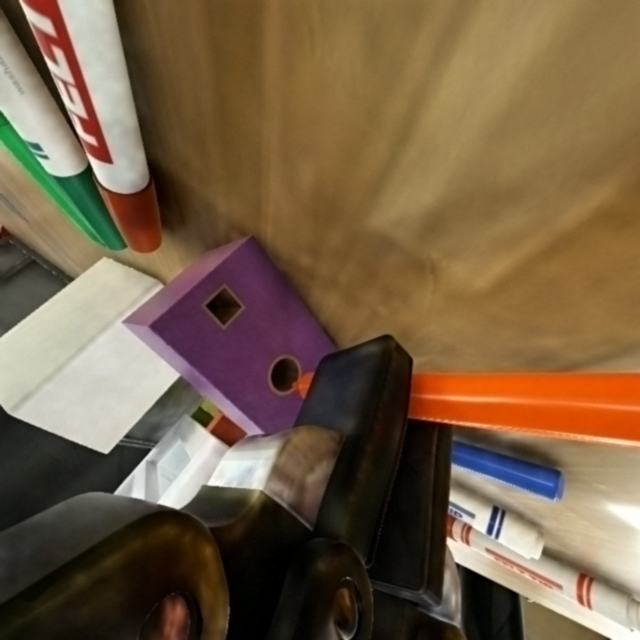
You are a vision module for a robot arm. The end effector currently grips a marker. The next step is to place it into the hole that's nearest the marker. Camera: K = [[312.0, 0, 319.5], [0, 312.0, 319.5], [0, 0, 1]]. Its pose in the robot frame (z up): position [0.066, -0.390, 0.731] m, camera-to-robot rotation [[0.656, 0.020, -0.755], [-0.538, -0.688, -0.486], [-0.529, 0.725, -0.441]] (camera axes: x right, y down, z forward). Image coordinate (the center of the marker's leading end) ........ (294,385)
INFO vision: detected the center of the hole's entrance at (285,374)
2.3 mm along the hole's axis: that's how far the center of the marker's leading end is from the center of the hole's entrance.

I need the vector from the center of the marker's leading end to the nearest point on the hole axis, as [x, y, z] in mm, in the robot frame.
[0.0, 3.6, -1.1]
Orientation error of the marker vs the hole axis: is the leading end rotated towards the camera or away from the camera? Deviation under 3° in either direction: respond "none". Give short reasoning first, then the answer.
If it were straight, the marker would be seen about 38° from end-on
It's seen about 32° from end-on
Its back end leans 38 - 32 = 6° towards the camera, so its leading end points away from the camera
So: Away
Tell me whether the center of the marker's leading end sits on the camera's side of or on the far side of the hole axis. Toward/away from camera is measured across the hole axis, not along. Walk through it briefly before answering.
Leading end at (294,385), hole at (285,374)
Gap along the axis ≈ 2.3 mm
Pushed straight in, it lands at (289,383)
Its miss has a component of 6.9 px away from the camera
Scale that way ≈ 2.39 px/mm
Offset = 6.9 / 2.39 = 2.9 mm
So: Far side
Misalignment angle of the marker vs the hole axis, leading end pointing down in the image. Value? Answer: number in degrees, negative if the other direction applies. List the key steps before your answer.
Leading end at (294,385)
50 mm back along its center line: (423,394)
If it were straight, that would be at (435,427)
The difference has a component of 28.6 px up in the image
At about 4.93 px/mm, that's 28.6 / 4.93 = 5.8 mm
Its back end leans asin(5.8 / 50) = 7° that way, so its leading end points down in the image
So: 7
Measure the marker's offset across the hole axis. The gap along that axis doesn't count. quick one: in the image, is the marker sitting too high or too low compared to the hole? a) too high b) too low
b
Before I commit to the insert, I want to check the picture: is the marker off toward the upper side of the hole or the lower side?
It's off toward the lower side in the picture.
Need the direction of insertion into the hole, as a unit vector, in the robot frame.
[-1.00, 0.00, 0.00]
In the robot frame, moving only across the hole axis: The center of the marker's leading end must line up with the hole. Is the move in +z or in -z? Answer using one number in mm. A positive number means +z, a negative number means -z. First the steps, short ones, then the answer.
Move down in the image ≈ -2.4 mm, along [0.00, -0.40, 0.91]
Move away from the camera ≈ -2.9 mm, along [0.00, -0.91, -0.40]
z: -2.4 × 0.91 + -2.9 × -0.4 = -1.0 mm
So: -1.0
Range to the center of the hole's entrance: 10.6 cm
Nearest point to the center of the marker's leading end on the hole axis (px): (289,376)
